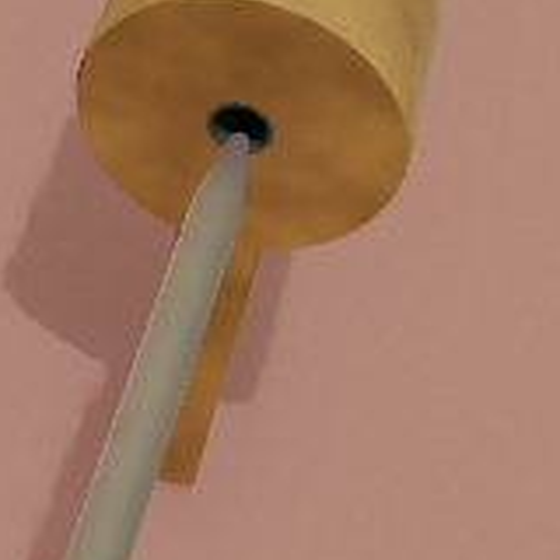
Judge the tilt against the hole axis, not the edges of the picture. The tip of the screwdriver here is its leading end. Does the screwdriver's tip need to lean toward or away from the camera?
It needs to lean away from the camera.
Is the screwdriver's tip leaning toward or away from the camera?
It's leaning toward the camera.
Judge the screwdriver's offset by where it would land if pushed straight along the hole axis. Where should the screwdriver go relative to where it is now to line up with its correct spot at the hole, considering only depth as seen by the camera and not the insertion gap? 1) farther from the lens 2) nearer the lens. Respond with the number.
1
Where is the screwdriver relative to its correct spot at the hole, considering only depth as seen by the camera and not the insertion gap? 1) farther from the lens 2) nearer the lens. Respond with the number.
2
